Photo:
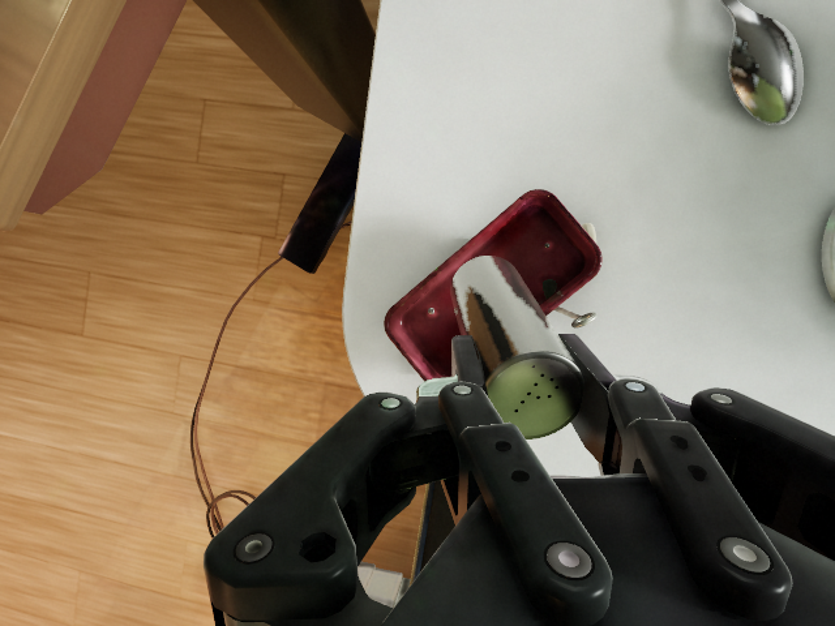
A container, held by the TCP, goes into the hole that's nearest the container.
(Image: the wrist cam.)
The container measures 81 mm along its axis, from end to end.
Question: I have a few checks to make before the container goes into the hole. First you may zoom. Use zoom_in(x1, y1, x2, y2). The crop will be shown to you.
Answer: zoom_in(310, 0, 720, 410)
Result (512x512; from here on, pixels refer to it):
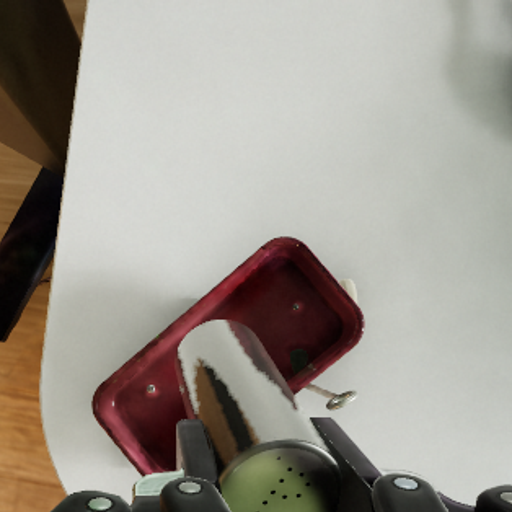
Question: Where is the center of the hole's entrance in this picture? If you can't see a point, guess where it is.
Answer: (223, 366)
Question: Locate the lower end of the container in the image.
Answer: (218, 361)
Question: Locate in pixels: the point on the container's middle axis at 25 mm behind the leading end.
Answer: (232, 392)
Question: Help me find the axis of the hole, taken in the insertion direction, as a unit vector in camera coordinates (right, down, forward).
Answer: [0.16, -0.04, 0.99]
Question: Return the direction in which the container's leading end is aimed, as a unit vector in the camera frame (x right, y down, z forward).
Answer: [-0.05, -0.44, 0.90]
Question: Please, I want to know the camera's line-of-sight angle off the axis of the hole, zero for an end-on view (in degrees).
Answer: 1
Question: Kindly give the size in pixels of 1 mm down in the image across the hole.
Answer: 2.7
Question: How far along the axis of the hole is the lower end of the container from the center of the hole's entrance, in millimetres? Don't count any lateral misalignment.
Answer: Unclear from nearly end-on: roughly 8 to 32 mm. A look from the side would settle it.
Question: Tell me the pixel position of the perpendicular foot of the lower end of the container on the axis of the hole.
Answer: (222, 366)
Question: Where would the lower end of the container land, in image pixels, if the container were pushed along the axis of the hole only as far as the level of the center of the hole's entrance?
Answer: (219, 361)
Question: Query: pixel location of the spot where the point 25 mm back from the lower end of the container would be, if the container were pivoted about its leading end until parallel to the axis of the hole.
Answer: (217, 360)
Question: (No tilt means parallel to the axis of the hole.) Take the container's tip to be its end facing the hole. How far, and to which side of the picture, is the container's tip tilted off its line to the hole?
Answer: 11° to the left
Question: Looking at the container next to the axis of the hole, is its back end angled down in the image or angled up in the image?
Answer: Down
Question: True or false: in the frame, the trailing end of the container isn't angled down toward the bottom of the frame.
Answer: False
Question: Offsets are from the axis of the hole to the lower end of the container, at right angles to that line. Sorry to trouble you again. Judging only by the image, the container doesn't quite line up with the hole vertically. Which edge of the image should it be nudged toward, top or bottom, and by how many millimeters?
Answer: Bottom, 2 mm
